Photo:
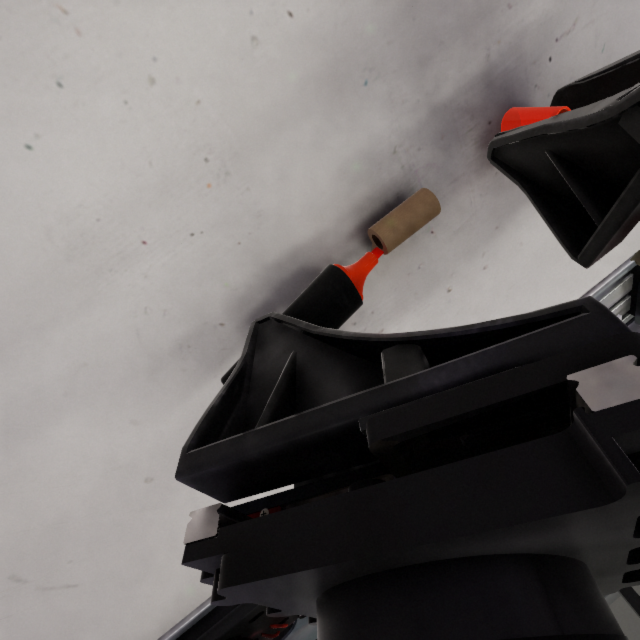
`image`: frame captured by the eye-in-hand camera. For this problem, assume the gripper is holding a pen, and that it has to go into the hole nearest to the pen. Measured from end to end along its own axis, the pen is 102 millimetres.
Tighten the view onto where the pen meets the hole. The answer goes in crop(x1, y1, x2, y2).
crop(320, 210, 420, 310)
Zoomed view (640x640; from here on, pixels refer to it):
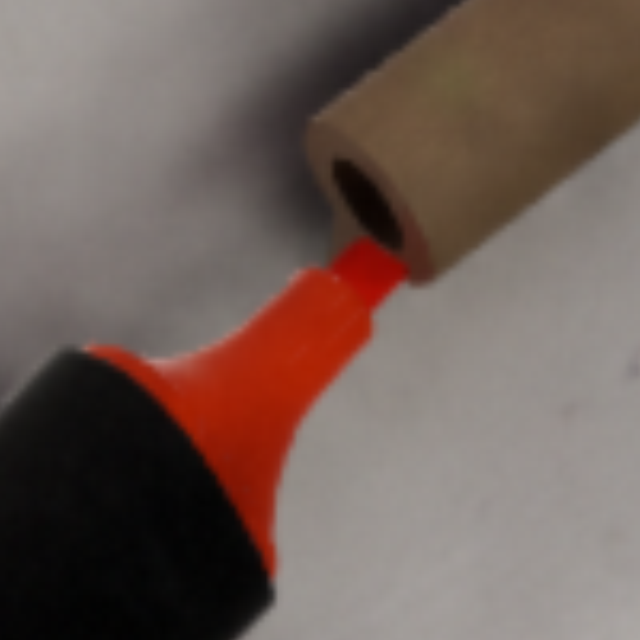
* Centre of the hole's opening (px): (367, 205)
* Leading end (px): (390, 249)
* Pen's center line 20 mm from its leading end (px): (229, 416)
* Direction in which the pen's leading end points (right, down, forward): [0.67, -0.70, 0.23]
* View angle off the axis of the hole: 72°
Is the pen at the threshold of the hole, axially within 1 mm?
Yes
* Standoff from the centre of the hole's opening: 1 mm
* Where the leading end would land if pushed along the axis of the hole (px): (397, 244)
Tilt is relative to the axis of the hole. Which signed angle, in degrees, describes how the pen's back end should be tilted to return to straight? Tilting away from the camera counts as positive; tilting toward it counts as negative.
+11°
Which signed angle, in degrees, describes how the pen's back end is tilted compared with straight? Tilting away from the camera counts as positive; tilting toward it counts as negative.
-11°
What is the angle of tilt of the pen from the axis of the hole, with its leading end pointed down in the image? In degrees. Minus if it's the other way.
-7
